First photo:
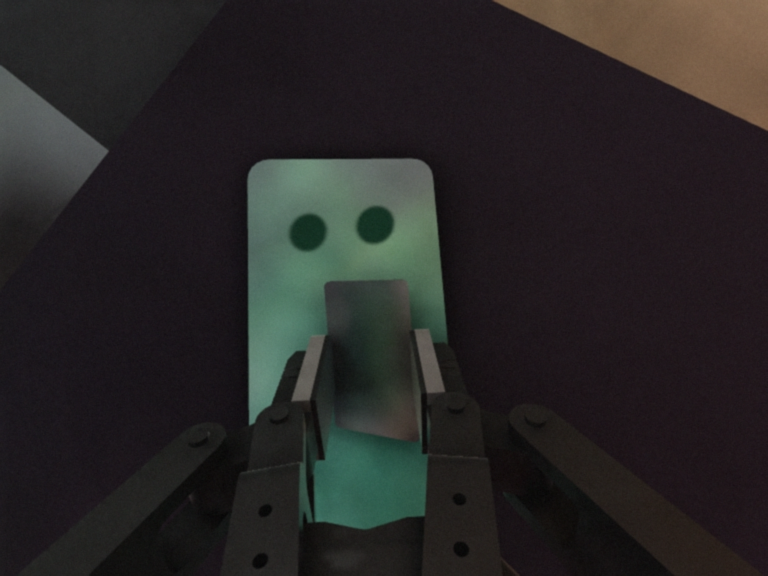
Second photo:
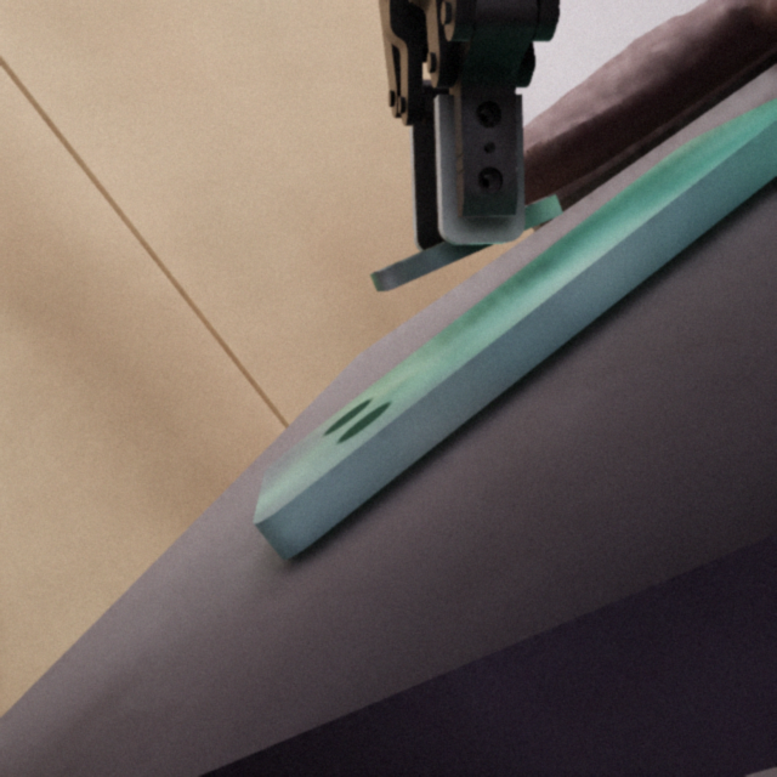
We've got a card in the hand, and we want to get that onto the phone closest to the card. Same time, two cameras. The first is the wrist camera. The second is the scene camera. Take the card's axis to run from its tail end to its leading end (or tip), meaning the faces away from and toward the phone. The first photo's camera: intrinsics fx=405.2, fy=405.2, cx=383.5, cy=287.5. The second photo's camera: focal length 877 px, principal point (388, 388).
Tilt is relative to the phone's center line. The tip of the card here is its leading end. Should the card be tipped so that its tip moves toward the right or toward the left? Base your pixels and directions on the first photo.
Its tip should move toward the left.
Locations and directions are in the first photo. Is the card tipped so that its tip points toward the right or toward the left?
Its tip points toward the right.
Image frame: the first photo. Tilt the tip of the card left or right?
Left
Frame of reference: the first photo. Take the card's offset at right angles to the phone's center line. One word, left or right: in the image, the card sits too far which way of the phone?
right
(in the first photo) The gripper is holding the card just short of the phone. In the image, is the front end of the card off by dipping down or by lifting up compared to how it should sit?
up
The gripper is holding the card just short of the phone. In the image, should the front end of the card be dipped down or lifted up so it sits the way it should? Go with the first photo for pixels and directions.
down
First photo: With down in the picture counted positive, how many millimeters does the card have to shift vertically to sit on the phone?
-1.4 mm
